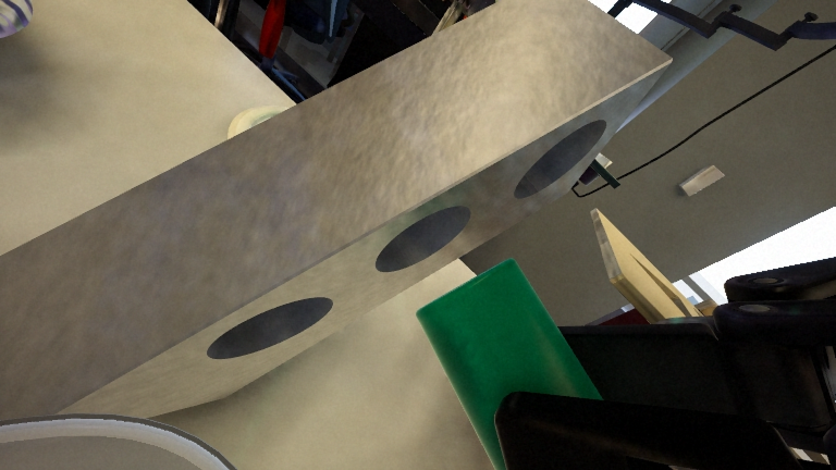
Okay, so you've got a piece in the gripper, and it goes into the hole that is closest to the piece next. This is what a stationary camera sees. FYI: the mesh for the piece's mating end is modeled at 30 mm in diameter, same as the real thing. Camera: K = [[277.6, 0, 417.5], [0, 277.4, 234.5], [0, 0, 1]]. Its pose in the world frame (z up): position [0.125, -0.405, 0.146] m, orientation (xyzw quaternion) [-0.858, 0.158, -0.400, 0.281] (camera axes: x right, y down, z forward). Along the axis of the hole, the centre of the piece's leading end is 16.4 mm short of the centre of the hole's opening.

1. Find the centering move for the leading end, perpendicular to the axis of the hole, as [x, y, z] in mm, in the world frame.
[0.0, 0.0, -3.0]
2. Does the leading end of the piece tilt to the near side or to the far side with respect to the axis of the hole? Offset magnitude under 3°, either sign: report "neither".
Near side
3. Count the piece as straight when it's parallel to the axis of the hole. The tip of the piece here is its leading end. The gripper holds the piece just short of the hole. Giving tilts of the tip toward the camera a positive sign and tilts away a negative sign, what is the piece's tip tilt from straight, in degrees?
+8°
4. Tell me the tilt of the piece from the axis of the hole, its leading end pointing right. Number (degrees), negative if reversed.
+3
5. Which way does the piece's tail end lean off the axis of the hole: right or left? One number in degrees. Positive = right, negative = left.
-3
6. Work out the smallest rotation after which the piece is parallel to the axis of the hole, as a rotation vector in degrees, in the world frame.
[-7, 0, -6]
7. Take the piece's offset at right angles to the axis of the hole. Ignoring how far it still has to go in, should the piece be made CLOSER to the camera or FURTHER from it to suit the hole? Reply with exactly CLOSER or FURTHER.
FURTHER
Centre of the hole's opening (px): [424, 241]
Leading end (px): [462, 284]
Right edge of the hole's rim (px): [470, 212]
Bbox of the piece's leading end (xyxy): [414, 256, 512, 311]
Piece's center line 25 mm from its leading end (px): [515, 374]
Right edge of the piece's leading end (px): [511, 256]
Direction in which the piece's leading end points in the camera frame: [-0.48, -0.85, 0.22]
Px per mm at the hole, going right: 3.4
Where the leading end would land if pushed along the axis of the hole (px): [431, 235]
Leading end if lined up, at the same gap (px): [455, 290]
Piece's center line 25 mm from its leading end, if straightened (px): [521, 375]
